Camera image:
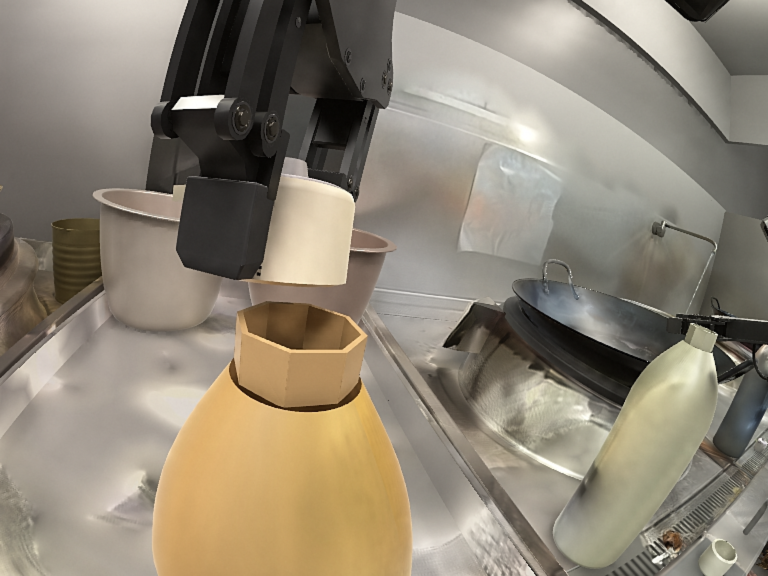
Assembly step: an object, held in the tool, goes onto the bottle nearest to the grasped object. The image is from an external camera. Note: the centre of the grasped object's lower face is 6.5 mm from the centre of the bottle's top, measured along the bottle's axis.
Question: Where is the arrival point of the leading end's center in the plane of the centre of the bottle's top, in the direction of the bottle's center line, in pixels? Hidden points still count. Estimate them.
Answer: [271, 302]
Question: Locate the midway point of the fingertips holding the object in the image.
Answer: [267, 271]
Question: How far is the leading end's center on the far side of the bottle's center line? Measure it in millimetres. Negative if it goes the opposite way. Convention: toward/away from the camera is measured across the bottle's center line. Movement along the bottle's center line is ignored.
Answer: +11.8
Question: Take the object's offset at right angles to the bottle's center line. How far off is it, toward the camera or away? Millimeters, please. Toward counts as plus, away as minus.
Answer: -11.8 mm
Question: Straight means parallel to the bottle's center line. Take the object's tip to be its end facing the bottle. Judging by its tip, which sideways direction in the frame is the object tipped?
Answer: Right
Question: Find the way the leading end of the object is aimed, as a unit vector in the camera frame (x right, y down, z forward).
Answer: [-0.13, 0.99, 0.08]
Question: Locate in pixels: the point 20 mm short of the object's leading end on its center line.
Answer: [284, 202]
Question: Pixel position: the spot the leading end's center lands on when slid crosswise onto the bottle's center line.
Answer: [305, 297]
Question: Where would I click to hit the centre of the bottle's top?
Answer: [301, 323]
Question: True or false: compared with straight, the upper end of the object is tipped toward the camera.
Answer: False
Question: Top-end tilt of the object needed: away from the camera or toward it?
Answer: The top end needs tilting 10.3° toward the camera.
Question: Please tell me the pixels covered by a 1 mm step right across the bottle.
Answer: 4.3
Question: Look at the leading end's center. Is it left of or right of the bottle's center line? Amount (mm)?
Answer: 8.0 mm left
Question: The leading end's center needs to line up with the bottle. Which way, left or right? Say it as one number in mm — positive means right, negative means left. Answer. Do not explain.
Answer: +8.0
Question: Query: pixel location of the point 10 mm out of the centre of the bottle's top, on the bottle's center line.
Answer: [307, 283]
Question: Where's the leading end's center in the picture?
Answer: [274, 279]
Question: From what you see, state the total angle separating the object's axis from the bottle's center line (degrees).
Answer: 10.4
